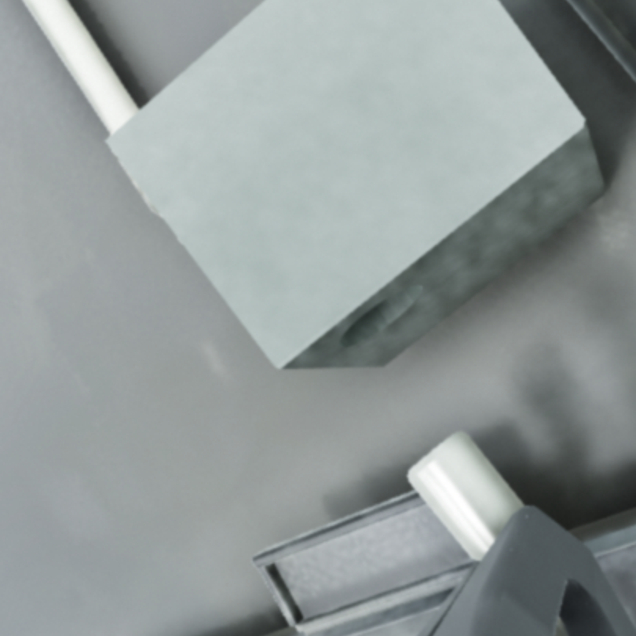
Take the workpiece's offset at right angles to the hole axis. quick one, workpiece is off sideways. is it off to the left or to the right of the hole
to the left
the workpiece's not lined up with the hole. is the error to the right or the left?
to the left
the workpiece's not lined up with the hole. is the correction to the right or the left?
to the right
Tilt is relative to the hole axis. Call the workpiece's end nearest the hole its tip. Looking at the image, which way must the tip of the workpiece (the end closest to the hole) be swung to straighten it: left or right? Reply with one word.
right
